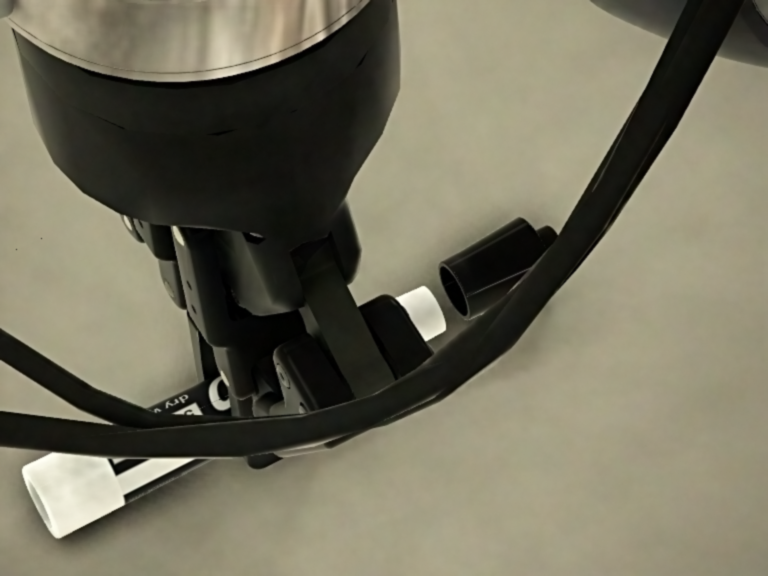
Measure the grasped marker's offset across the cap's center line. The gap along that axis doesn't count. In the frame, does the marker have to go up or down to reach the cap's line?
It has to go up in the frame.
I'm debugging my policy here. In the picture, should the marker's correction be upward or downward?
Upward
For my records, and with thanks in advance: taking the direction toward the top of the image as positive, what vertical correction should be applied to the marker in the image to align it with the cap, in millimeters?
+1.6 mm
